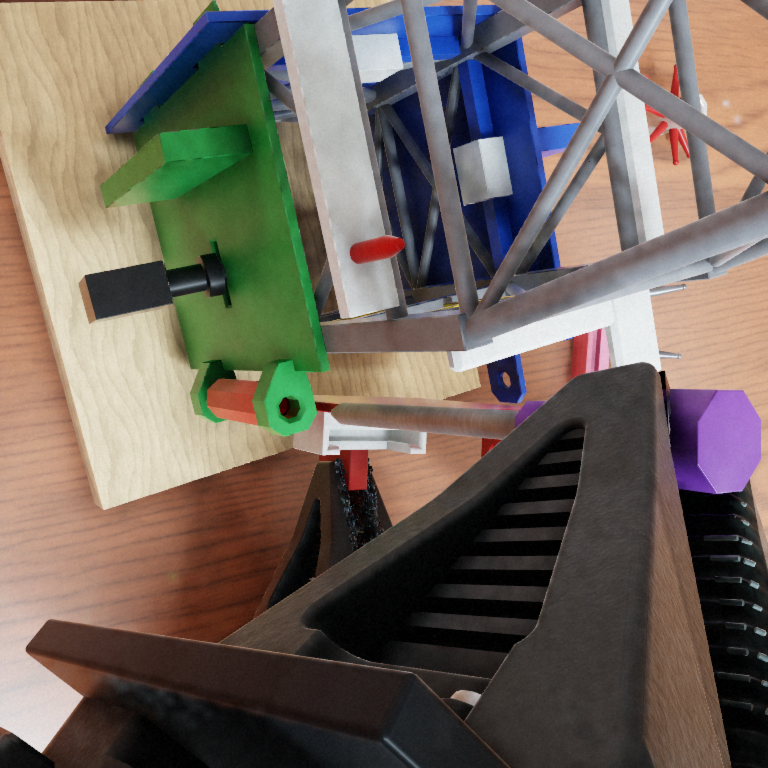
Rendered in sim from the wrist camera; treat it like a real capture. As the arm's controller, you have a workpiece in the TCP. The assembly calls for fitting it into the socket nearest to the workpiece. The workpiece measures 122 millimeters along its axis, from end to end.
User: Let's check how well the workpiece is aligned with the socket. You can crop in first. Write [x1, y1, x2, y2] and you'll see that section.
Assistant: [250, 330, 420, 500]
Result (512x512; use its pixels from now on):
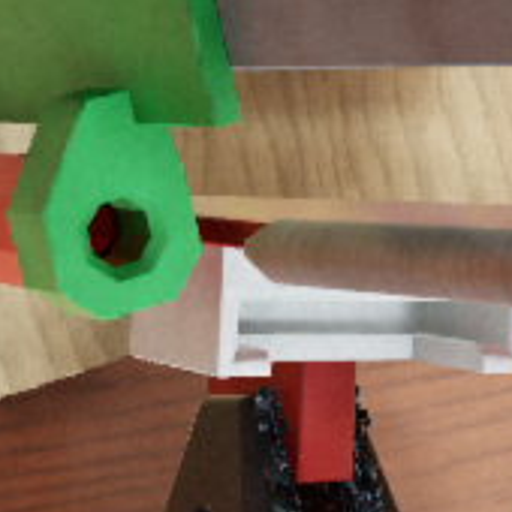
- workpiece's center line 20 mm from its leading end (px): x=365, y=257
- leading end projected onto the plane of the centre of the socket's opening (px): x=138, y=234
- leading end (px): x=252, y=248
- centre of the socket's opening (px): x=124, y=232

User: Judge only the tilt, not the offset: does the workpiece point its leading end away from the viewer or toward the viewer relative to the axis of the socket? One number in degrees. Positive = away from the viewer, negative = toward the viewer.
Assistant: -1
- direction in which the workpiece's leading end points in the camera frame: [-0.53, 0.00, 0.85]
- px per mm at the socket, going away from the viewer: 9.2

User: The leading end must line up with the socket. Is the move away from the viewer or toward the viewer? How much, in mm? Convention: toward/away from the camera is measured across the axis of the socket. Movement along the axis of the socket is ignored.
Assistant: 2 mm toward

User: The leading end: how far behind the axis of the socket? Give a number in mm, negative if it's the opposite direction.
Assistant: 2
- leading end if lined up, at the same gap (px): x=237, y=246
